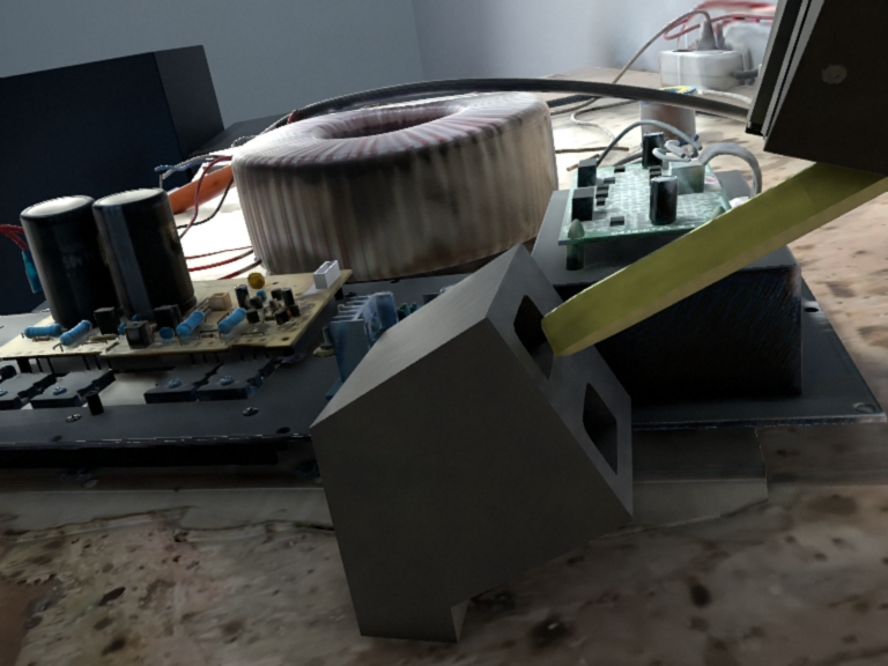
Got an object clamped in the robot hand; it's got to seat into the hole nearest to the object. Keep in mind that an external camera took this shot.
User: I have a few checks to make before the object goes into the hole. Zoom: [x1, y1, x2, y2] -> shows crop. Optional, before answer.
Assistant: [440, 0, 870, 430]
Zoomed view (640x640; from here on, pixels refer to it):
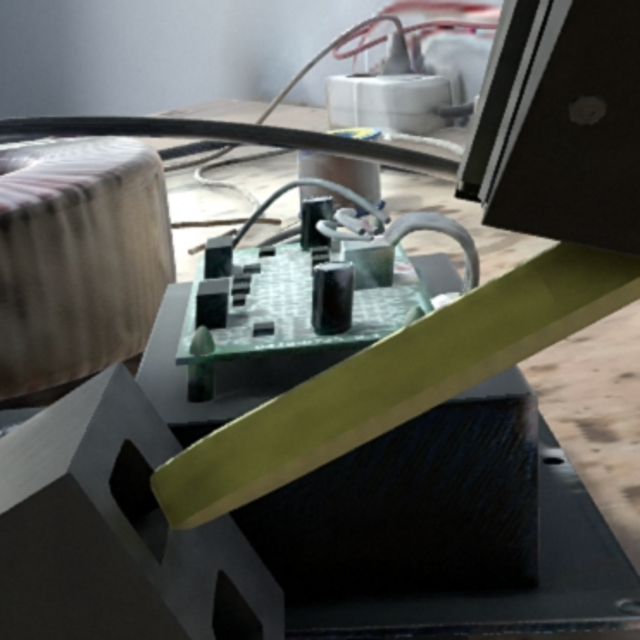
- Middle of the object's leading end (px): (167, 504)
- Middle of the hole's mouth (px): (142, 495)
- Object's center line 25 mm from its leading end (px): (321, 422)
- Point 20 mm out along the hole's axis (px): (258, 425)
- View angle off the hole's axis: 74°
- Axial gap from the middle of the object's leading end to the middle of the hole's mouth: 3 mm
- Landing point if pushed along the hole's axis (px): (151, 513)
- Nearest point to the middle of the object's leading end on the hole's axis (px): (158, 485)
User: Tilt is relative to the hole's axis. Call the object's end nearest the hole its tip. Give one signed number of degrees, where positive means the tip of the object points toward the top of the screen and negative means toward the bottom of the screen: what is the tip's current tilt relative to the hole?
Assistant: 3
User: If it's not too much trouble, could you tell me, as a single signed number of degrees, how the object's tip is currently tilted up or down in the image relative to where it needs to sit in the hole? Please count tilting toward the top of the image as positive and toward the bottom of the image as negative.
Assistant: +3°
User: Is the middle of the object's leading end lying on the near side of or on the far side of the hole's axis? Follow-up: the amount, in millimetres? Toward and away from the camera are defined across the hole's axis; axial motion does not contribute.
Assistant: 1 mm to the near side
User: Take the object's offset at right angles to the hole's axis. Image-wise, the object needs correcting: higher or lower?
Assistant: Higher
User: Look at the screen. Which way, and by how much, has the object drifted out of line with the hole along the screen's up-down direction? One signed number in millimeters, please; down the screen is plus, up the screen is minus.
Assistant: +3 mm
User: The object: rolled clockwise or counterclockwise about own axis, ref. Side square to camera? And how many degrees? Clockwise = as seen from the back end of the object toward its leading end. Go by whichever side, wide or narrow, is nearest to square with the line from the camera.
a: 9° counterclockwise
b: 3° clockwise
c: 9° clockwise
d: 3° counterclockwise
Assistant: c
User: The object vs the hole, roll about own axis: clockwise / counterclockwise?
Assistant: Clockwise
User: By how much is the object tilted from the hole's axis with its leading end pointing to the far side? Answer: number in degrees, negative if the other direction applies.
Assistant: -1
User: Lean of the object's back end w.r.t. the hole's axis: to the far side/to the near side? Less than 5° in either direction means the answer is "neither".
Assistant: neither
